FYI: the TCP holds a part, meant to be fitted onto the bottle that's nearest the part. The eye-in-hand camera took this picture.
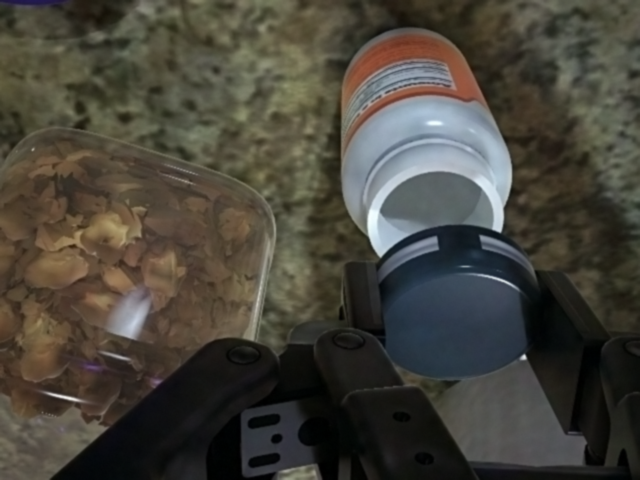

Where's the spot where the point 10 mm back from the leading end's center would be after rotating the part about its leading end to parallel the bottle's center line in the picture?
(456, 311)
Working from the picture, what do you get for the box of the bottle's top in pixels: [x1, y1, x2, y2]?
[367, 162, 503, 278]
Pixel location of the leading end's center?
(450, 285)
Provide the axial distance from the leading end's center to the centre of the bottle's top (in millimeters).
26 mm
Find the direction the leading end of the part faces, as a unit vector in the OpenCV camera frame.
[0.03, -0.66, 0.75]
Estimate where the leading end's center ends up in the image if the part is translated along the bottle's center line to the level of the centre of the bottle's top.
(438, 230)
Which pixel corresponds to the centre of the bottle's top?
(435, 223)
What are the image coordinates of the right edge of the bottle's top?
(503, 208)
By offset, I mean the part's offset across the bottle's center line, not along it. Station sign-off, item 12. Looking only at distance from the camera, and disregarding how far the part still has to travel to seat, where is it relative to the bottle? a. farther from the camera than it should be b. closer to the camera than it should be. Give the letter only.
a
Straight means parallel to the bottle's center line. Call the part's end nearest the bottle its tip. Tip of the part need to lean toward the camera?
No
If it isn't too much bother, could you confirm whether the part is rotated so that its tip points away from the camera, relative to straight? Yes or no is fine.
No
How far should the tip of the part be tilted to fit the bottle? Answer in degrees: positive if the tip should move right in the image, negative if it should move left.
-2.6°
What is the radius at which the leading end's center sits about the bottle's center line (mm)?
3 mm
